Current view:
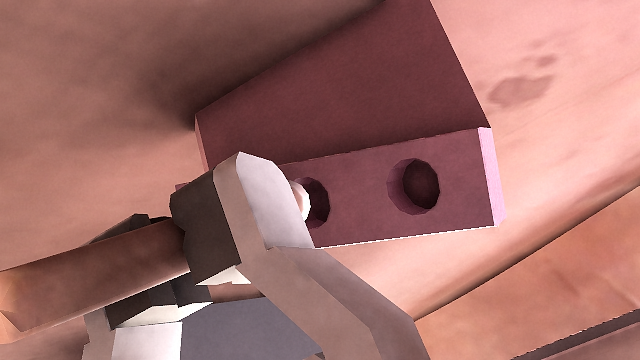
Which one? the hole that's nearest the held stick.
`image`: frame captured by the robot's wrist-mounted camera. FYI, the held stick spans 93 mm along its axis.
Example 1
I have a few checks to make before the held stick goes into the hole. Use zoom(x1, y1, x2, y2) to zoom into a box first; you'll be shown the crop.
zoom(260, 140, 380, 260)
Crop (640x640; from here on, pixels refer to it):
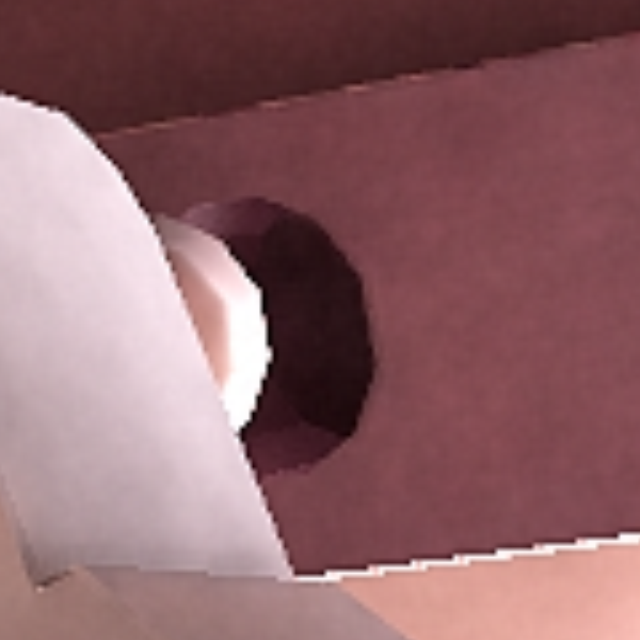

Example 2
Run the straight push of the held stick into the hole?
No. Swing the held stick's tail end 3° away from the viewer, pivoting on its leading end. Move the held stick 0.9 mm toward the bottom of the picture. Then guide it straight in.

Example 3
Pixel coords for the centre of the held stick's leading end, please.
(153, 342)

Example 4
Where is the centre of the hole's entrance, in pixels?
(250, 339)

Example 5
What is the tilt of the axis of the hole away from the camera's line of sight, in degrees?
25

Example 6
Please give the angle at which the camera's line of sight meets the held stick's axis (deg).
23

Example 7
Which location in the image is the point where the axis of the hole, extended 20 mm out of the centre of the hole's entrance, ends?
(67, 381)

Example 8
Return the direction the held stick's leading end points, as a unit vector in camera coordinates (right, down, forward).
[0.34, -0.04, 0.94]

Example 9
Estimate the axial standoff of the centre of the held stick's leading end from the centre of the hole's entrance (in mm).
11.3

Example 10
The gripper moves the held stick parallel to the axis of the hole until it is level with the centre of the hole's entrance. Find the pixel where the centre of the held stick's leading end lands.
(251, 321)
